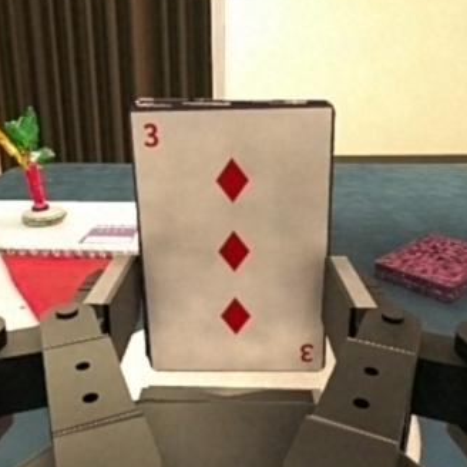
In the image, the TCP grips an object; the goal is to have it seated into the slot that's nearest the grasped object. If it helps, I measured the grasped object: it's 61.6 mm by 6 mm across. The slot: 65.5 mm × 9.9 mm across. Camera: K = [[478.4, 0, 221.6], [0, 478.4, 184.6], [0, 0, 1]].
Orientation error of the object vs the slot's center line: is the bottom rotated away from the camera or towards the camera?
away

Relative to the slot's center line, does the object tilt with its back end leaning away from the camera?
no

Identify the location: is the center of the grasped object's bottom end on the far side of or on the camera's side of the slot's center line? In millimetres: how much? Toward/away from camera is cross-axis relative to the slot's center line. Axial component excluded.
camera's side, 3.6 mm

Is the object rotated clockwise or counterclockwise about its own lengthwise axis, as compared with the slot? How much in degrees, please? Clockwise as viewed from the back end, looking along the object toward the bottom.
counterclockwise, 1°

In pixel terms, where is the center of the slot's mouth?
(236, 395)

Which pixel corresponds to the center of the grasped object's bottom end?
(234, 367)

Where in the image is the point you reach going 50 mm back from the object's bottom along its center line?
(233, 232)

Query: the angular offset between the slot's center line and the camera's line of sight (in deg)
52°

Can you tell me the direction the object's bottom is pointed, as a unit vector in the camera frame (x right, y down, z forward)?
[0.02, 0.96, 0.29]

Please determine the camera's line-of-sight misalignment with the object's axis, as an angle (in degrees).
52°

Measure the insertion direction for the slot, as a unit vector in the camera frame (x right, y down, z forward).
[0.01, 0.97, 0.25]

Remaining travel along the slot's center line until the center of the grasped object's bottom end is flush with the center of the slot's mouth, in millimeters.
14.3 mm

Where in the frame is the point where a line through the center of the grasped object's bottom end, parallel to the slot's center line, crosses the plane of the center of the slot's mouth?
(234, 402)

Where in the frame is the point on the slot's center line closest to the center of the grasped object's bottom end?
(235, 360)
